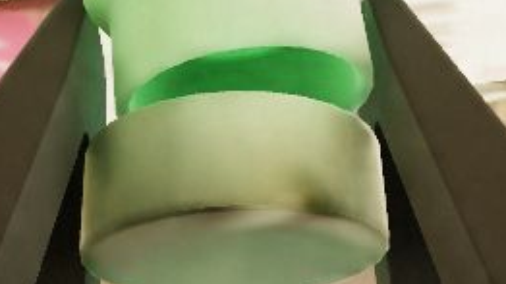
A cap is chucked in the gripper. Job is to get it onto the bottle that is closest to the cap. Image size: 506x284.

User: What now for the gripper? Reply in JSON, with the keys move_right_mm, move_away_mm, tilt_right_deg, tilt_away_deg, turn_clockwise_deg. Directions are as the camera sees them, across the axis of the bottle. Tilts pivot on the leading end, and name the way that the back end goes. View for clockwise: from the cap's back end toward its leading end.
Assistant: {"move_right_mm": 1.9, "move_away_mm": -7.7, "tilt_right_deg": 5, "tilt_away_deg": 1, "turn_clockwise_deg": 0}
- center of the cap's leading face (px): (233, 154)
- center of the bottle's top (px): (247, 104)
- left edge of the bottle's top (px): (115, 121)
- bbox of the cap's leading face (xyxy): [85, 88, 378, 204]
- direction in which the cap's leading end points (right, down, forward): [-0.06, -0.86, 0.51]
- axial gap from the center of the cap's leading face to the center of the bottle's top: 1.7 mm
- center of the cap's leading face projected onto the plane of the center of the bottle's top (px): (232, 138)
